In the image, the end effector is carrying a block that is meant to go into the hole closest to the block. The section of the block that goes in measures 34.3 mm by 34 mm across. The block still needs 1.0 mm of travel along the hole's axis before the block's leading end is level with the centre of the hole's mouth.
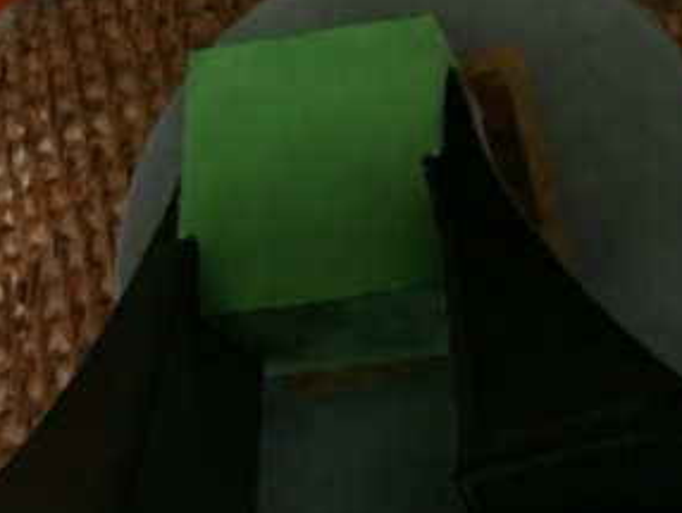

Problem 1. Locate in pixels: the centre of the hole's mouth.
(412,210)
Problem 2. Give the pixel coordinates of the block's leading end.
(379,238)
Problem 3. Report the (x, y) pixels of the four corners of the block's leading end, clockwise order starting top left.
(271,142), (481,110), (503,348), (266,379)
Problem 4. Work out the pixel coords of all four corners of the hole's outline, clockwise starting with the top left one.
(283,129), (504,66), (561,303), (310,373)
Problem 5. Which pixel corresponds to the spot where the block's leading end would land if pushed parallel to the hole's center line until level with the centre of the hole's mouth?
(381,241)
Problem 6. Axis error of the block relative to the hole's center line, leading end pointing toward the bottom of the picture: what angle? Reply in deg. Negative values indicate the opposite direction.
-2
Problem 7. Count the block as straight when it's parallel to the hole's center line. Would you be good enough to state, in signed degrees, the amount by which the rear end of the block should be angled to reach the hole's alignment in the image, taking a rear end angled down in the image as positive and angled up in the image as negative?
-2°
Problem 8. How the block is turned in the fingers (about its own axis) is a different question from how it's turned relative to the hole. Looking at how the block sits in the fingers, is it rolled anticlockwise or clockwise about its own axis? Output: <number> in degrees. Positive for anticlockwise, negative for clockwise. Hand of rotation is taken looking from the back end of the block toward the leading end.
-7
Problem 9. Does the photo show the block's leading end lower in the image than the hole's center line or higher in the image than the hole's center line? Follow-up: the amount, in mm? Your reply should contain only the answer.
4.1 mm lower
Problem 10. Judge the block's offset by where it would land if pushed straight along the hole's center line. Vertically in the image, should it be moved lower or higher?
Higher
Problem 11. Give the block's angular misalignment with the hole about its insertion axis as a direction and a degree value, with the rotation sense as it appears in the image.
clockwise 7 deg
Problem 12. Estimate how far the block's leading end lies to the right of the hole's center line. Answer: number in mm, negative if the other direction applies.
-4.7
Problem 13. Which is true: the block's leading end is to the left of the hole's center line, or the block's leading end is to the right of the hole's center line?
Left
